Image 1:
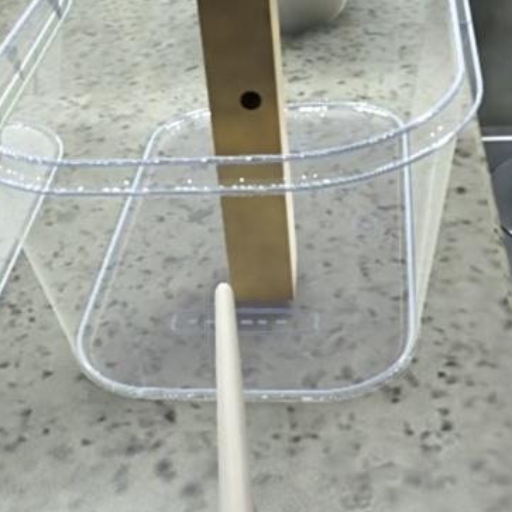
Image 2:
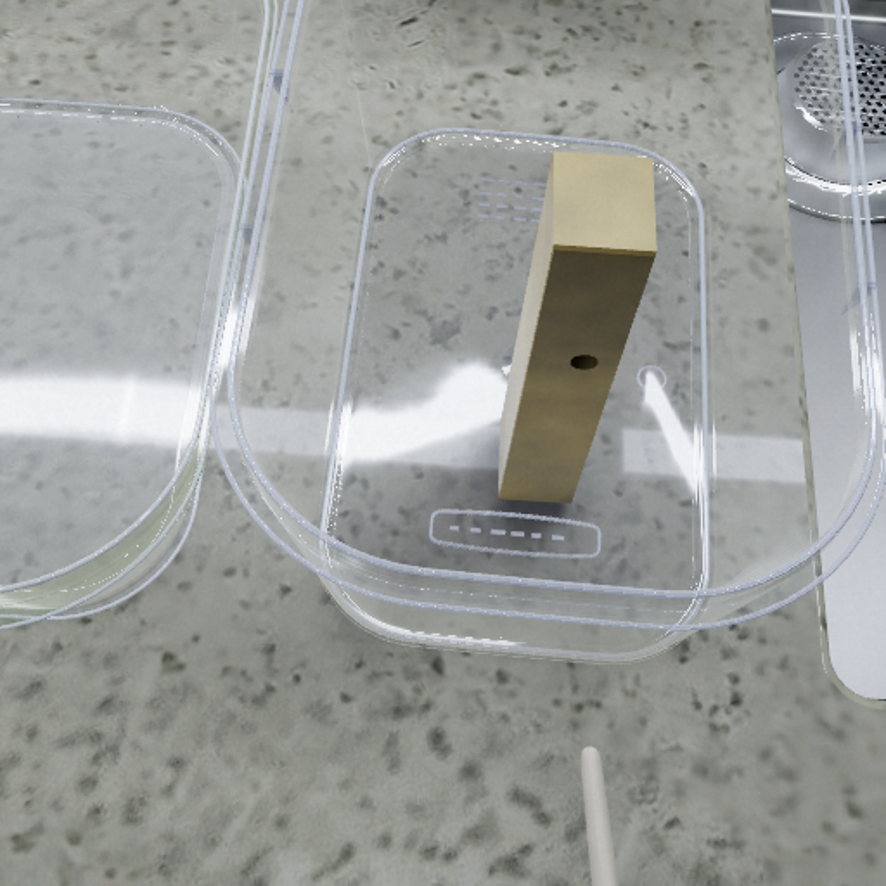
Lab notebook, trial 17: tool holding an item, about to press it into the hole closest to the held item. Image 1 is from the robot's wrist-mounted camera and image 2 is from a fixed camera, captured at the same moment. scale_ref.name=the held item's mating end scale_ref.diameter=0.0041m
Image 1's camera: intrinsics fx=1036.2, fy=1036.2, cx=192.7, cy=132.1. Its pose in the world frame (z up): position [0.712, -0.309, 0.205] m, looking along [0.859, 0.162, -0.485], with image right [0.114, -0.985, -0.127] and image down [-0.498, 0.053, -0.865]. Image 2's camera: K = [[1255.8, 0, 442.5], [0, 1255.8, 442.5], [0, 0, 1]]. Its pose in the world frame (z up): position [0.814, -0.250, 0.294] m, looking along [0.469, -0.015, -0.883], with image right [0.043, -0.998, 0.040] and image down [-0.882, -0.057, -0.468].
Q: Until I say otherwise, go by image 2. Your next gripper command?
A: Tilt the item's tail end 6 deg left and 6 deg towards the camera, pivoting on its leading end. Move the item 0.8 mm away from the camera. Then push it straight in.
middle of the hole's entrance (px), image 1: (250, 100)
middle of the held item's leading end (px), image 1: (223, 286)
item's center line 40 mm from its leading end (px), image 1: (233, 457)
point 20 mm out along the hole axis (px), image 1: (245, 139)
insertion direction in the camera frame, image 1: [0.11, -0.50, 0.86]
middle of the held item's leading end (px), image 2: (589, 747)
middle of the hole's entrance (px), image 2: (584, 362)
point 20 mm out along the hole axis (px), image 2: (585, 450)
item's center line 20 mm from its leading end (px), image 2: (603, 870)
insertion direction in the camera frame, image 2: [0.04, -0.88, 0.47]
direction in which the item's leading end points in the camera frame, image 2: [-0.07, -0.92, 0.38]
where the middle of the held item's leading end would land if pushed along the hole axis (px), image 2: (584, 360)
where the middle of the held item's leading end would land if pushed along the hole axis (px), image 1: (250, 97)

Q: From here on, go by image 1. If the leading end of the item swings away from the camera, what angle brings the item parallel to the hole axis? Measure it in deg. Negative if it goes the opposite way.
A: +4
